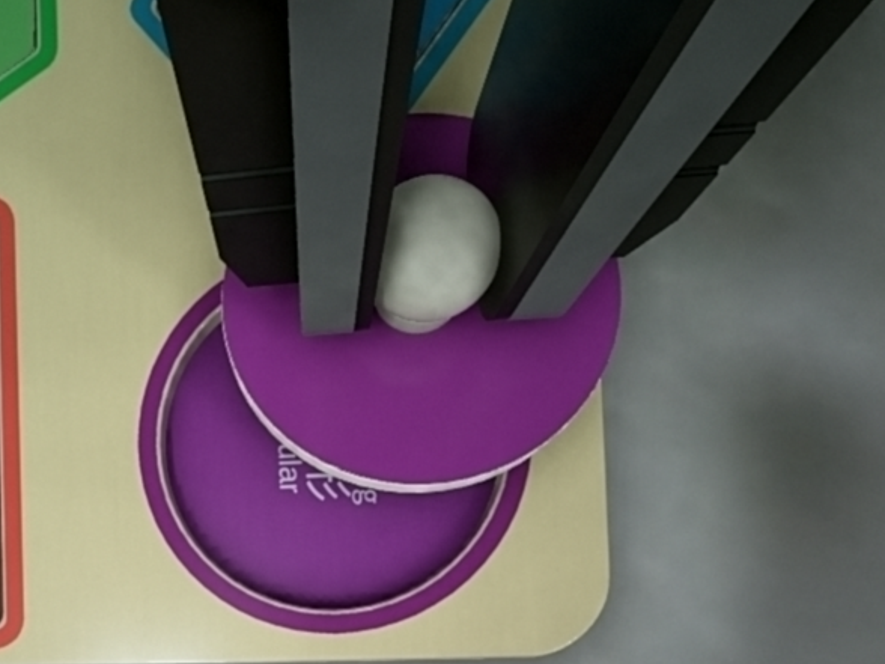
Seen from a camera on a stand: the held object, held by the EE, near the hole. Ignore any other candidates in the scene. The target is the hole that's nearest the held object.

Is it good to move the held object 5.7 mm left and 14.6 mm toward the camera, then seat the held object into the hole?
No. Swing the held object's rear end 5° toward the camera, pivoting on its lower end. Then make that move, and slide it straight in.
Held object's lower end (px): (411, 307)
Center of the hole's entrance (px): (329, 437)
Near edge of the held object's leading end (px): (367, 487)
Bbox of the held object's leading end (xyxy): [225, 133, 608, 492]
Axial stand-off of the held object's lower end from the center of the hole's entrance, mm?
Unclear from nearly end-on: roughly 0 to 10 mm. A look from the side would help.
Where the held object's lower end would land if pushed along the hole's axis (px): (403, 333)
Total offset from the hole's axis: 15.7 mm
